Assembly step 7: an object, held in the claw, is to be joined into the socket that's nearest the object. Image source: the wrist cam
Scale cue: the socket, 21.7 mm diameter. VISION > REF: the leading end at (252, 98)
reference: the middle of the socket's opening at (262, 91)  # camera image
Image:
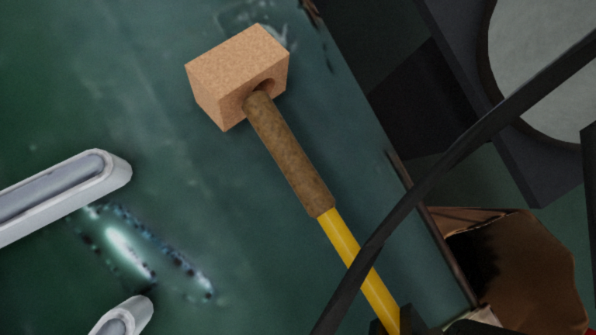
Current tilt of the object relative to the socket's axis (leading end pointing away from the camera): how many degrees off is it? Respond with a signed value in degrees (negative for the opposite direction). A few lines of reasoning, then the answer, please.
If it were straight, the object would be seen about 63° from end-on
It's seen about 64° from end-on
Its back end leans 64 - 63 = 1° further from the camera, so its leading end points nearer to the camera
So: -1

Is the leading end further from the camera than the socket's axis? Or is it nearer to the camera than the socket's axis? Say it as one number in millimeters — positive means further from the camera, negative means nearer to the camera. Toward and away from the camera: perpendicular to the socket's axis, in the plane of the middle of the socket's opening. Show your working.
Leading end at (252, 98), socket at (262, 91)
Gap along the axis ≈ 3.5 mm
Pushed straight in, it lands at (248, 94)
Its miss has a component of 7.5 px nearer to the camera
Scale that way ≈ 0.74 px/mm
Offset = 7.5 / 0.74 = 10.1 mm
So: -10.1

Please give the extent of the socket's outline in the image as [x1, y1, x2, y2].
[249, 77, 275, 104]

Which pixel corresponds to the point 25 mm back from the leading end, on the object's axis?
(273, 130)

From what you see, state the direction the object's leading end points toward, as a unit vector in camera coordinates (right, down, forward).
[-0.53, -0.82, 0.20]

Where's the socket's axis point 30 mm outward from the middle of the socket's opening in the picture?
(293, 122)
